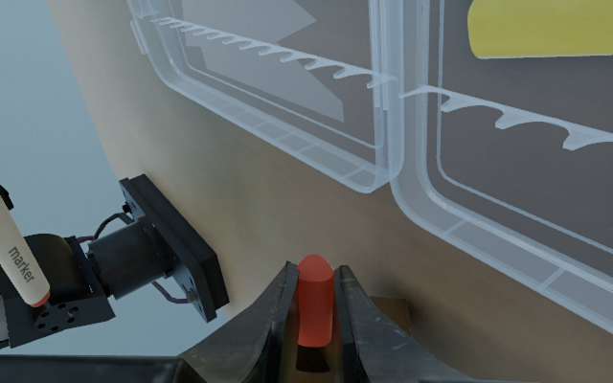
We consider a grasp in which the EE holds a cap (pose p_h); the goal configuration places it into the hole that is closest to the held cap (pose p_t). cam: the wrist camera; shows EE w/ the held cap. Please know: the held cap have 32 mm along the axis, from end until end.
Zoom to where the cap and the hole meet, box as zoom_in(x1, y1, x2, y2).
zoom_in(190, 193, 380, 383)
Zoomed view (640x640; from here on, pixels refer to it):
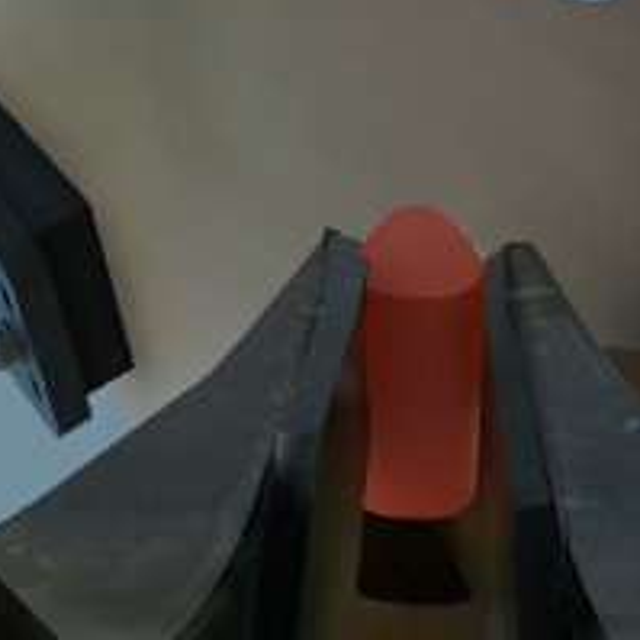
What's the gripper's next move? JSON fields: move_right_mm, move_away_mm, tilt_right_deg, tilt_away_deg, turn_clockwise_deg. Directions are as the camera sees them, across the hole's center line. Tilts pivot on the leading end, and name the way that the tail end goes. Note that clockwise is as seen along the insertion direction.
{"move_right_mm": 1.4, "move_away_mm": -3.1, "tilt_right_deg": 7, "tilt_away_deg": -10, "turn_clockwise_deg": 0}
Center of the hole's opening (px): [413, 527]
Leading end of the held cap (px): [413, 471]
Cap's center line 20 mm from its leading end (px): [416, 343]
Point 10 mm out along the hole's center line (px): [423, 487]
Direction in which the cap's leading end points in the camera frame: [0.00, 0.79, 0.61]
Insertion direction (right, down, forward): [-0.09, 0.66, 0.75]
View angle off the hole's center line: 23 degrees
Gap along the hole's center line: 6.3 mm
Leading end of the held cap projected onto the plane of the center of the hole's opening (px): [407, 496]
